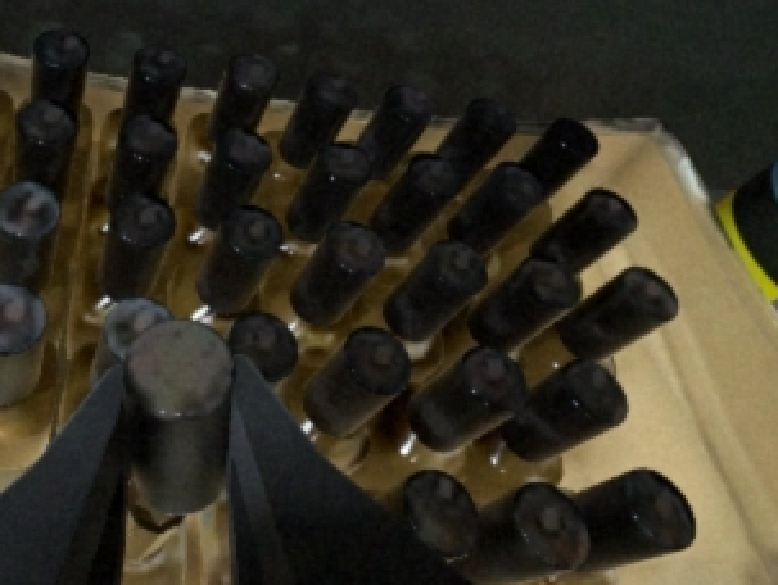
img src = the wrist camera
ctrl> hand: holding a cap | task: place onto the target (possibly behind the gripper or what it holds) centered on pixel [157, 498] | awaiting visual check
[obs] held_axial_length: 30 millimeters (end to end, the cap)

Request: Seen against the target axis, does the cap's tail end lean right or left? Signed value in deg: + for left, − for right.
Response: 12
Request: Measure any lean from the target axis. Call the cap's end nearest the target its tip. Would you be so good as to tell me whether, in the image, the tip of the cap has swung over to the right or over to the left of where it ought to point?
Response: It has swung 12° over to the right.
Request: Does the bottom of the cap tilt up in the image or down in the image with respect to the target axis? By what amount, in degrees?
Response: 10 deg down
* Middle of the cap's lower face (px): [180, 467]
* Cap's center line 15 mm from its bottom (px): [179, 418]
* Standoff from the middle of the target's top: 19.9 mm
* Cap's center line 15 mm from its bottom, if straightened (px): [201, 438]
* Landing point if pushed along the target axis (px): [158, 497]
